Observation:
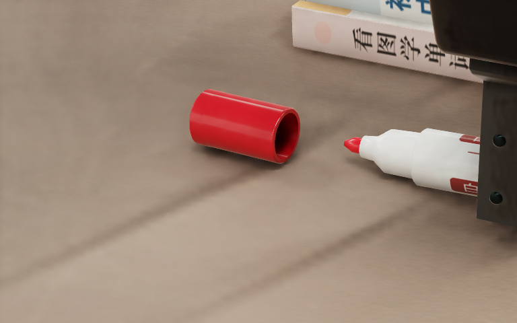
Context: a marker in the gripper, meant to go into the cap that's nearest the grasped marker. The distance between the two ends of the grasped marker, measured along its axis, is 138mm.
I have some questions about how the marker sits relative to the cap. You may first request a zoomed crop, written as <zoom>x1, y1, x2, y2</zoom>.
<zoom>240, 50, 440, 250</zoom>
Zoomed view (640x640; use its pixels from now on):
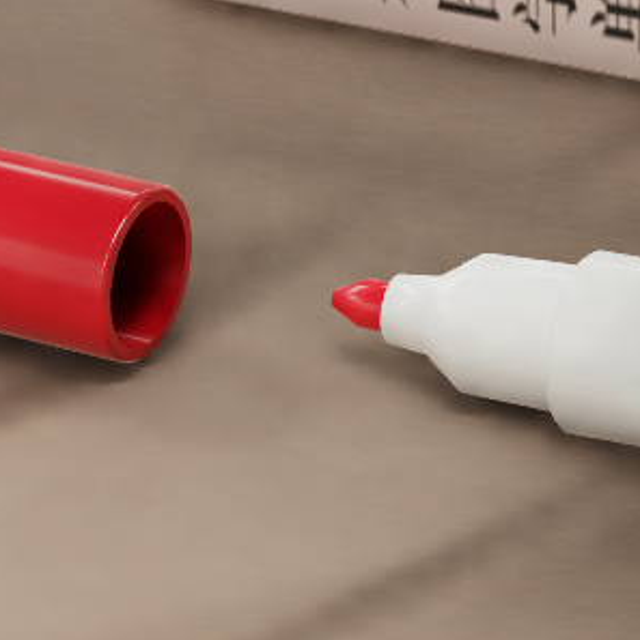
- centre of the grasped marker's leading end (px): (334, 298)
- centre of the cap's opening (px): (148, 275)
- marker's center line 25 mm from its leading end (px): (590, 343)
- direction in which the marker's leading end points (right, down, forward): [-0.89, -0.16, 0.43]
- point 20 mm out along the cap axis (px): (342, 320)
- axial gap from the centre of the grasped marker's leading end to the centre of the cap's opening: 14.9 mm
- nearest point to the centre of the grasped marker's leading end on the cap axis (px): (292, 309)
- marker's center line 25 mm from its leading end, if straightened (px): (583, 356)
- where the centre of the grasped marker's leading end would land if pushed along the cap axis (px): (191, 265)

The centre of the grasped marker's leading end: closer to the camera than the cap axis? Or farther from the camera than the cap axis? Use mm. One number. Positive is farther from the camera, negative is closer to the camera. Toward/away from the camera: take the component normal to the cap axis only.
8.1

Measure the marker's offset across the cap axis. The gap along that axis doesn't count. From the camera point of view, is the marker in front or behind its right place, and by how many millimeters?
Behind, 8.1 mm

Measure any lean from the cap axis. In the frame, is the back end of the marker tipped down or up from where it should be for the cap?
up

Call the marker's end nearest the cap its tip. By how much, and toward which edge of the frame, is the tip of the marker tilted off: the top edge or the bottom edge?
3° toward the bottom edge

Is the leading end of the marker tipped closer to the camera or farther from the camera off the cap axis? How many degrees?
closer, 2°
